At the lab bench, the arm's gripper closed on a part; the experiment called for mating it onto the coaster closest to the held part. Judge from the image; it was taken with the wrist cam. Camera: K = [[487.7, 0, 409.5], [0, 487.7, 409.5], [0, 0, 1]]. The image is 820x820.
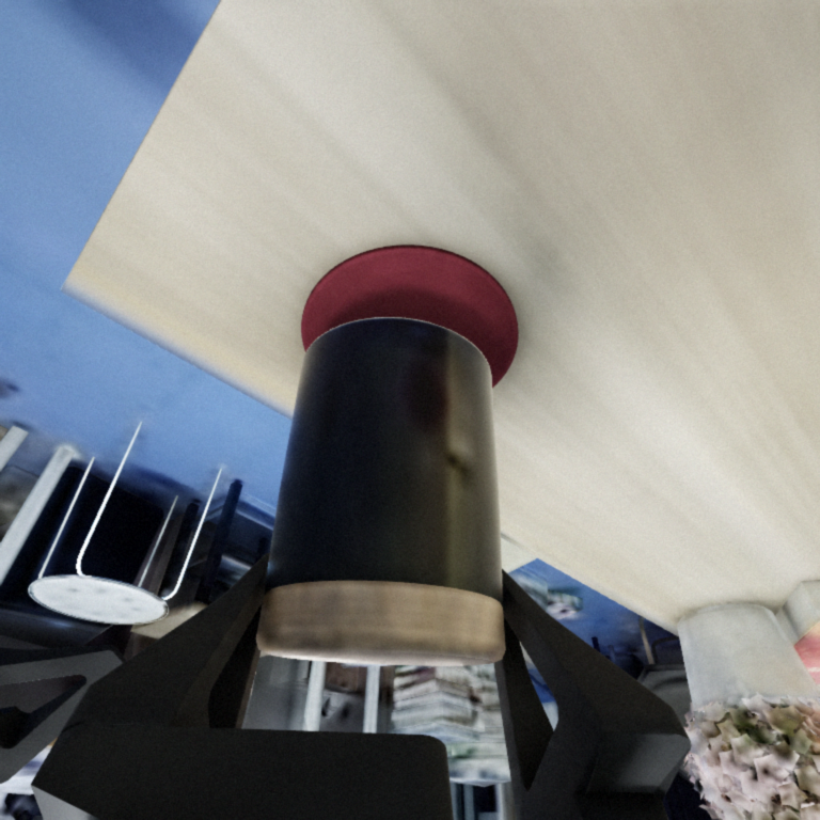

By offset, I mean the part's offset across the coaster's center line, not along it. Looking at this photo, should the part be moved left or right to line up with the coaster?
It should be moved right.
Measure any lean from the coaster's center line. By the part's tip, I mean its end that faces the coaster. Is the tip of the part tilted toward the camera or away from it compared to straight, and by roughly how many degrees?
Toward the camera, 11.5°
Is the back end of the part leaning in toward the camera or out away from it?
away
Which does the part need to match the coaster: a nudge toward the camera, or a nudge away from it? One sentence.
It needs a nudge toward the camera.
